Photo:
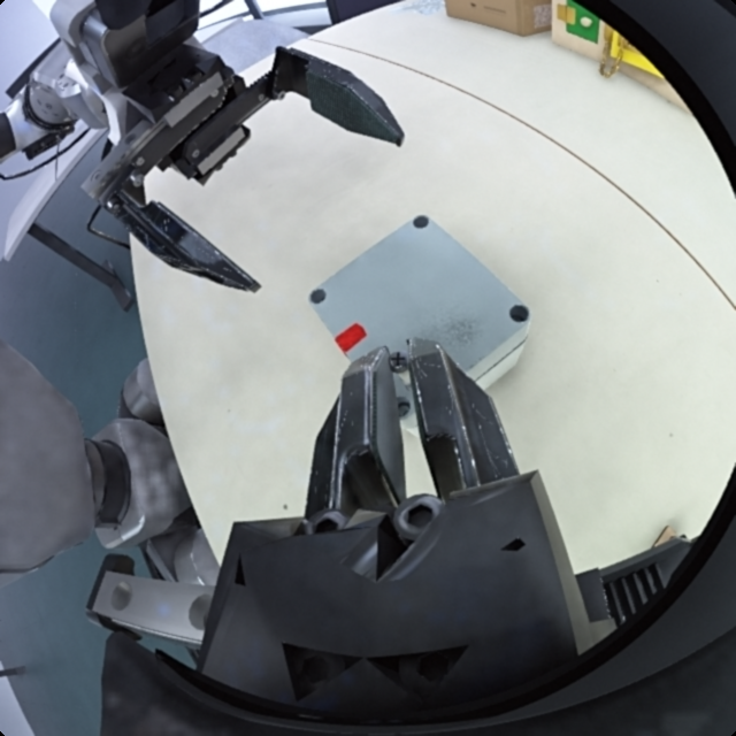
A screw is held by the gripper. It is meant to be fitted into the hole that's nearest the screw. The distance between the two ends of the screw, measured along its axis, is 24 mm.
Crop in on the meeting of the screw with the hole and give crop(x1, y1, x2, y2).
crop(370, 330, 490, 450)
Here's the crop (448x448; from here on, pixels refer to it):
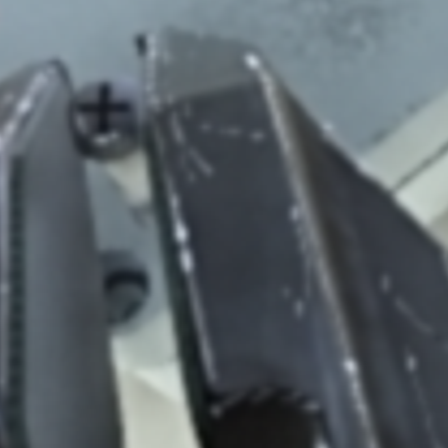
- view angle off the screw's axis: 23 degrees
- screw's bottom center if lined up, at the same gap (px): (80, 251)
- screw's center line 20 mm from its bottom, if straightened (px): (120, 149)
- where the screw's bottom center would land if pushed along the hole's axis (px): (180, 252)
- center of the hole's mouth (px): (111, 286)
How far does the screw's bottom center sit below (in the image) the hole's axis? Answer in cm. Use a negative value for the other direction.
-0.32
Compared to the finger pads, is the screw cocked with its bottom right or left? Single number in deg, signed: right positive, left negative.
1
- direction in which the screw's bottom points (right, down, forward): [0.28, 0.39, 0.87]
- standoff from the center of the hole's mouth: 1.63 cm
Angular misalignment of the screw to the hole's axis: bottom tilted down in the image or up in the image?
down
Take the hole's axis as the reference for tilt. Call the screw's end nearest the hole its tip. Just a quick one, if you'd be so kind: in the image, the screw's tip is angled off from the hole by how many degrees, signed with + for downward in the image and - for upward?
+6°
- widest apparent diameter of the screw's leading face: 46 px
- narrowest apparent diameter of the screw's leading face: 41 px
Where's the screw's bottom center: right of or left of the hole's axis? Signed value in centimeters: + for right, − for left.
0.75
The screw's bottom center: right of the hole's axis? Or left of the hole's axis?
right
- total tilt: 6 degrees
